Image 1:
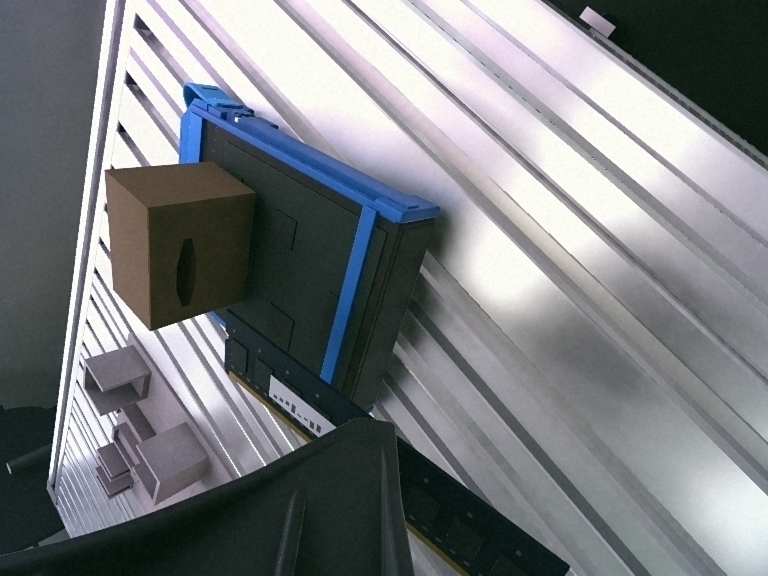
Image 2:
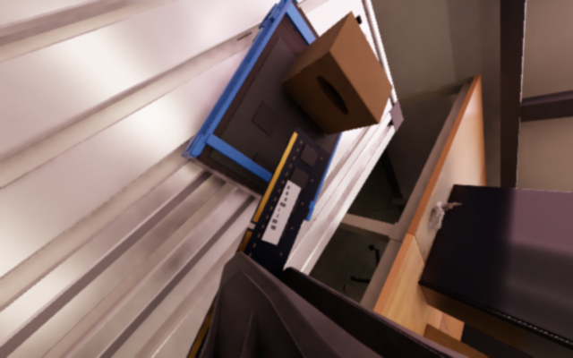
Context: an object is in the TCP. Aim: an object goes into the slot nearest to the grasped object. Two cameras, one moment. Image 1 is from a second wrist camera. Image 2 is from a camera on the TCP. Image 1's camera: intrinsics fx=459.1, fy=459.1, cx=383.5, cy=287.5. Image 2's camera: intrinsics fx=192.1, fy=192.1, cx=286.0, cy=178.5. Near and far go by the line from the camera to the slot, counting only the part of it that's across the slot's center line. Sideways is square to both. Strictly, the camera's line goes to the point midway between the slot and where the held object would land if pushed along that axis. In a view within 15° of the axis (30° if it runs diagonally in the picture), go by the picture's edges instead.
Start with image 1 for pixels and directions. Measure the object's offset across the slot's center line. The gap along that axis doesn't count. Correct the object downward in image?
No
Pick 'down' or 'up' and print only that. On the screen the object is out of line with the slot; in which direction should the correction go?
up
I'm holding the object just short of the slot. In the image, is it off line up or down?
down
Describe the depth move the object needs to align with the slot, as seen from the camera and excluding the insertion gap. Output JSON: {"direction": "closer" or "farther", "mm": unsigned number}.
{"direction": "farther", "mm": 1.0}
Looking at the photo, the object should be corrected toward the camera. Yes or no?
No
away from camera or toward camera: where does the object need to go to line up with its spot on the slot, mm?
away from camera, 1.0 mm
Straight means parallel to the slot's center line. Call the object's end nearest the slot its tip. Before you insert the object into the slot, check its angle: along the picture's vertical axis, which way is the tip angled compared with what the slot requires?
Down
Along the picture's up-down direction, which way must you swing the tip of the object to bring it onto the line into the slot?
Upward
